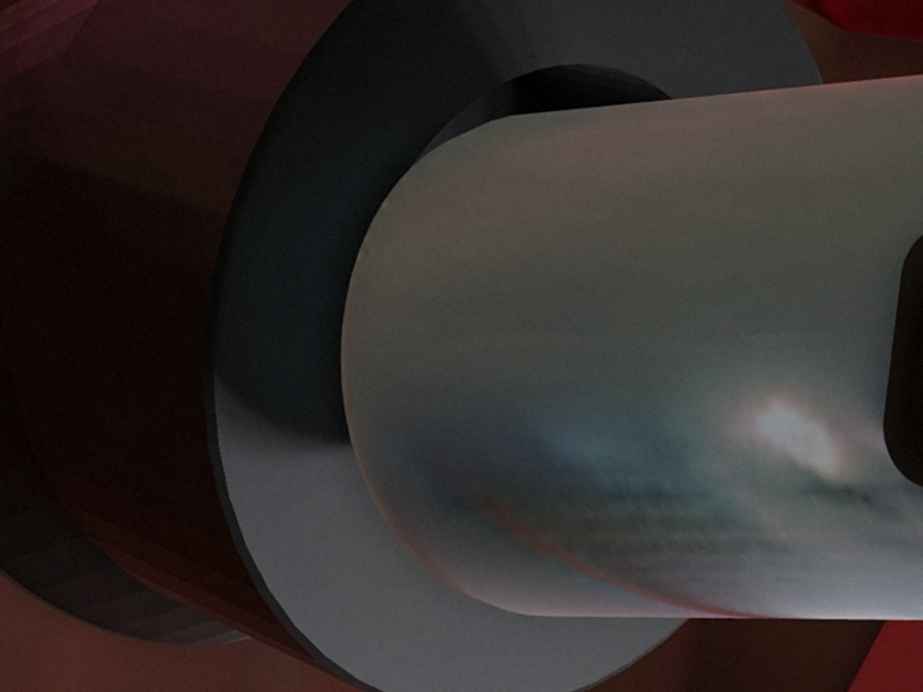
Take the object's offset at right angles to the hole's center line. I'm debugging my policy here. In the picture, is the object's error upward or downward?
Downward
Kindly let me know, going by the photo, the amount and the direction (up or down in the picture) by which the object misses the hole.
Down, 7 mm
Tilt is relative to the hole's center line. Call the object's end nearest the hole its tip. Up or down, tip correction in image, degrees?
Up 15°
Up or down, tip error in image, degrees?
Down 15°
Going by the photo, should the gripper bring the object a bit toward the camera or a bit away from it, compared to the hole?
A bit away from the camera, 16 mm.
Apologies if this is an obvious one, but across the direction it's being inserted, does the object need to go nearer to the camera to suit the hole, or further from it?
further
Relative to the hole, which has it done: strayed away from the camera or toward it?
toward
